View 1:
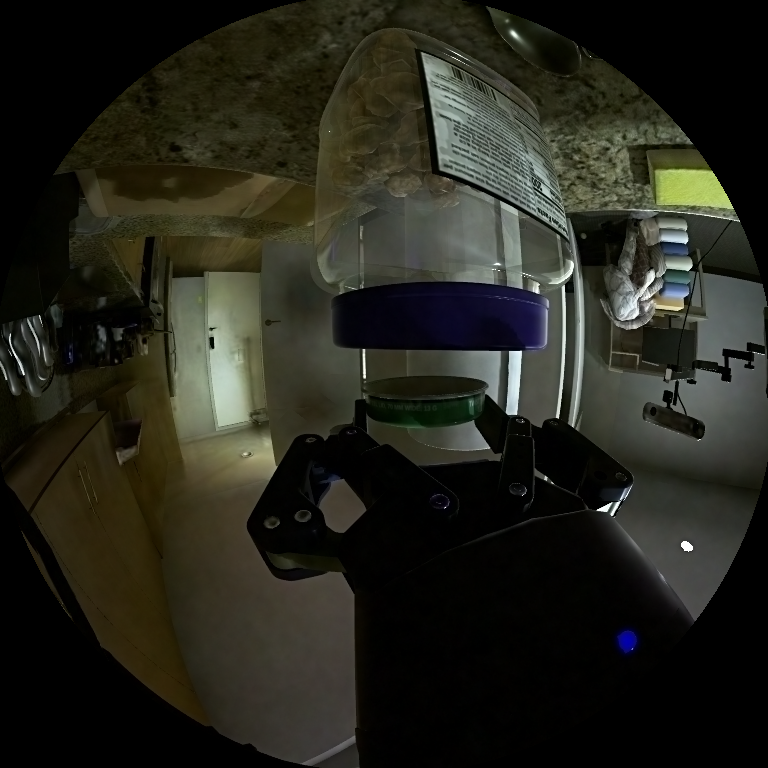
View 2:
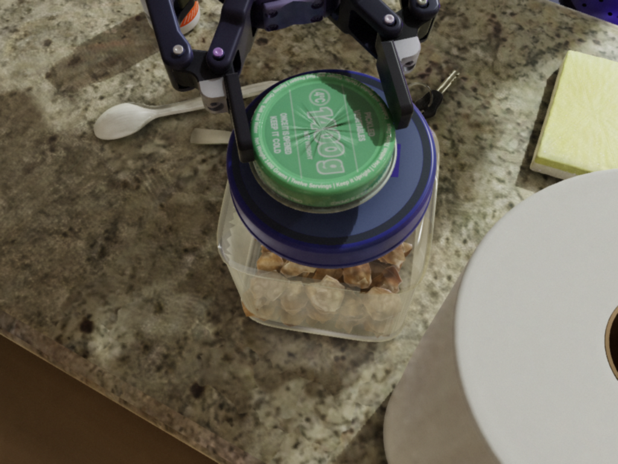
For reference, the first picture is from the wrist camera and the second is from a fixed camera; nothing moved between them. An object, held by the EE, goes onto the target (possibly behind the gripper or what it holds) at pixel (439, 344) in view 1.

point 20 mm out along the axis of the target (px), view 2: (330, 132)
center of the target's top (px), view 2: (330, 152)
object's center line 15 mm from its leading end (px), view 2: (322, 130)
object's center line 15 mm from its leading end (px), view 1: (424, 408)
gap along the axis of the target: 22.9 mm
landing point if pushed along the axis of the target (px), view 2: (322, 170)
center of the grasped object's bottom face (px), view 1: (424, 383)

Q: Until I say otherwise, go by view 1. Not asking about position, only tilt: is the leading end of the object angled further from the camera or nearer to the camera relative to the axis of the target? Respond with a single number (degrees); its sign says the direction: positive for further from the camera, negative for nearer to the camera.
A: 1.5

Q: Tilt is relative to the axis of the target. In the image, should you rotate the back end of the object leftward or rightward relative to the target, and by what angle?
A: Leftward, 1.8°
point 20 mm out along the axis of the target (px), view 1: (439, 381)

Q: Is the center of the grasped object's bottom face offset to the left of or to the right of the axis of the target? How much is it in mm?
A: left, 8.6 mm

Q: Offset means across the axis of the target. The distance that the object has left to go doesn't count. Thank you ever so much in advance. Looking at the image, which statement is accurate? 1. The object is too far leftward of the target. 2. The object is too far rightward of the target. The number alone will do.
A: 1

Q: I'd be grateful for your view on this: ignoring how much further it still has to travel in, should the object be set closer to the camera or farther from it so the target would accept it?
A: closer

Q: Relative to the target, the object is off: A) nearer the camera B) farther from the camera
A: B
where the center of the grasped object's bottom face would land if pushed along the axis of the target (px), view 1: (424, 344)
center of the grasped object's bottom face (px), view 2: (322, 147)

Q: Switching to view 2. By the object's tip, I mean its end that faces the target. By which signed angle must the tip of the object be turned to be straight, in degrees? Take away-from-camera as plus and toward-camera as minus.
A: +2.1°

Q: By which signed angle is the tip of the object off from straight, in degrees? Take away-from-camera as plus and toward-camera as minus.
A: -2.1°
